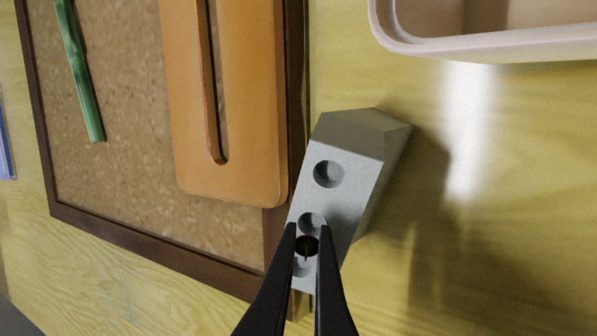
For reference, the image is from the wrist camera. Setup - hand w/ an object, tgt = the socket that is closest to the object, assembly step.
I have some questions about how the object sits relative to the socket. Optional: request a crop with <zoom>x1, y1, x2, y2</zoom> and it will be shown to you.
<zoom>260, 190, 360, 290</zoom>
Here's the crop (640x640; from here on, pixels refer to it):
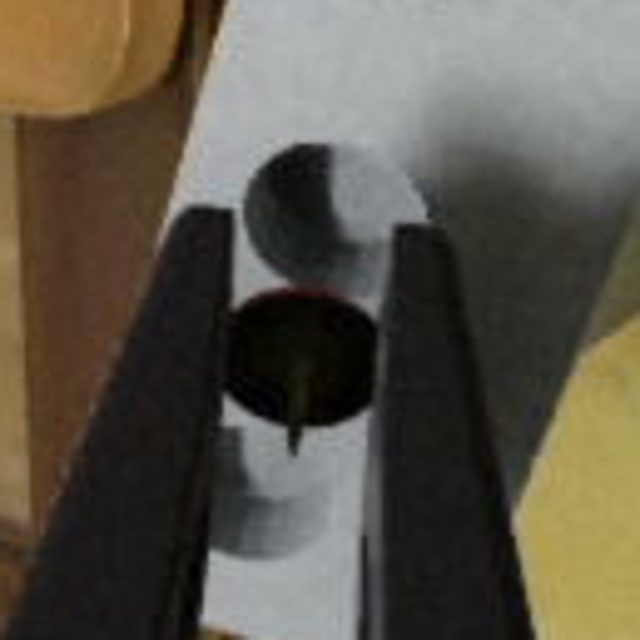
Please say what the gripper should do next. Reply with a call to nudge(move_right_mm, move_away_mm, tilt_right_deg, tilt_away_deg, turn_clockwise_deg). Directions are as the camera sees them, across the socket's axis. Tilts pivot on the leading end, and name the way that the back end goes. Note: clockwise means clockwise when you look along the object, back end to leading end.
nudge(0.0, -0.3, -7, -1, 0)
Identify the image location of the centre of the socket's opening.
[335, 221]
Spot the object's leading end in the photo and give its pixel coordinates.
[303, 334]
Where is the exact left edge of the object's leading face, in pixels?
[223, 318]
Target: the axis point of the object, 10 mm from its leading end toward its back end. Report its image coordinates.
[293, 448]
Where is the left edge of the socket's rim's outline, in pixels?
[243, 195]
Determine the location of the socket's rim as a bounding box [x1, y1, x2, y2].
[242, 141, 429, 298]
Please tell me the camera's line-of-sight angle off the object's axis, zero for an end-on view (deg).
40.8
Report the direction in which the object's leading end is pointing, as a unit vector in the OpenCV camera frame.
[0.08, -0.49, 0.87]
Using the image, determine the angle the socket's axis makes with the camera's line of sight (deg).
37.0
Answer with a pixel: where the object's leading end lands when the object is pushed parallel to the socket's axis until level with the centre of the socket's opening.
[334, 225]
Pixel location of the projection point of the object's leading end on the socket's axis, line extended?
[304, 330]
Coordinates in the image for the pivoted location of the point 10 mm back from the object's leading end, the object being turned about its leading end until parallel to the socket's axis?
[273, 442]
